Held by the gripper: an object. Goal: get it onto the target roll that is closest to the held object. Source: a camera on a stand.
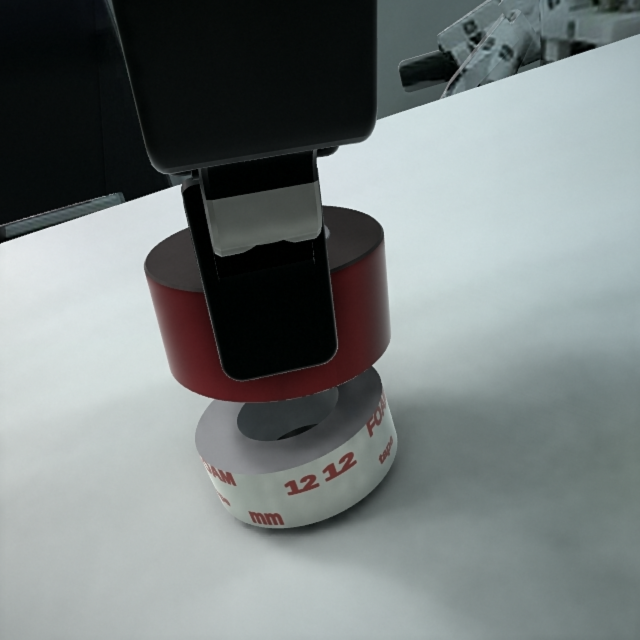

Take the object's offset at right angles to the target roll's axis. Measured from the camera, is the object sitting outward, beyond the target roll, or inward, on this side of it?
Outward

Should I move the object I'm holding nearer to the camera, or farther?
I should move it nearer.

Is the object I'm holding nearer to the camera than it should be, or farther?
It's farther than it should be.

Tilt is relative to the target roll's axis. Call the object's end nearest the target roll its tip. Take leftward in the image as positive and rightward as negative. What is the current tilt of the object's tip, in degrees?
9°

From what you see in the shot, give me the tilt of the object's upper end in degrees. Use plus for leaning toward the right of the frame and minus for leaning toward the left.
9°

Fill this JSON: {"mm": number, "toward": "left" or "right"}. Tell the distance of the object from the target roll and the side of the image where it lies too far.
{"mm": 3.9, "toward": "right"}

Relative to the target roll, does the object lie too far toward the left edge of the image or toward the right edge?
It lies too far toward the right edge.

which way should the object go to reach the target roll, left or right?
left
